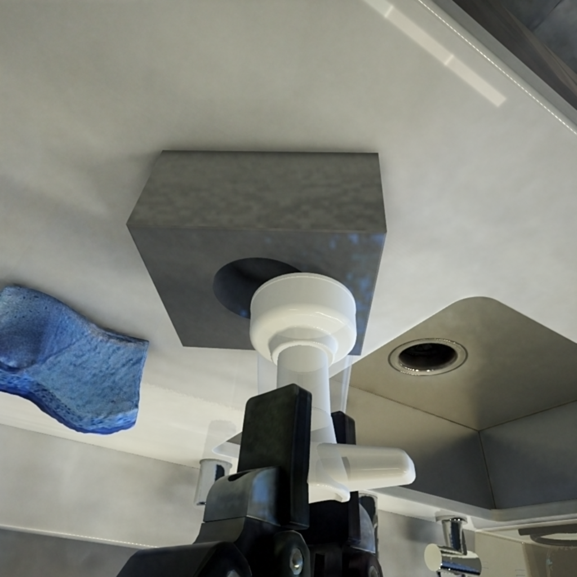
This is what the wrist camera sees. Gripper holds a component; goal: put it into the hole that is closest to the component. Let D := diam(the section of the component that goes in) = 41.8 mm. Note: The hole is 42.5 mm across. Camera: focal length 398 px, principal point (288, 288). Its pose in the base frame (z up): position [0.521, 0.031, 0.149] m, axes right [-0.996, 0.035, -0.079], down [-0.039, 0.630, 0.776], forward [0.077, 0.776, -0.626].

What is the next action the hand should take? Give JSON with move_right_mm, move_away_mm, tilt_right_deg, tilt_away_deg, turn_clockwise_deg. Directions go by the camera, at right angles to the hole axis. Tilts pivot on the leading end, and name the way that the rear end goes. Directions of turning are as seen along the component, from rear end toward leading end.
{"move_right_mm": -16.8, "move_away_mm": 1.4, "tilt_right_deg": -2, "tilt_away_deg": 3, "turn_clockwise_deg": 0}

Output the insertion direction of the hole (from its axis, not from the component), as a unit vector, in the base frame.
[0.00, 0.00, -1.00]

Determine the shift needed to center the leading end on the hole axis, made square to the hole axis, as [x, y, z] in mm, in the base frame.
[16.8, -0.5, 0.0]

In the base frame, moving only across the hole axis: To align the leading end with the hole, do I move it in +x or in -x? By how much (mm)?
17 mm +x
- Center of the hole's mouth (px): (263, 292)
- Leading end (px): (302, 308)
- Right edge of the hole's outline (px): (314, 298)
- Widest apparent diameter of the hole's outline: 103 px
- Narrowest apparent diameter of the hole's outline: 63 px
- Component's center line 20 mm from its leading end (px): (302, 350)
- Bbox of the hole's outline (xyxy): [212, 257, 314, 321]
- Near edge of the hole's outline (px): (264, 257)
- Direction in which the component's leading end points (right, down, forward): [0.03, -0.74, 0.67]
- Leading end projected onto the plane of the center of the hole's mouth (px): (303, 295)
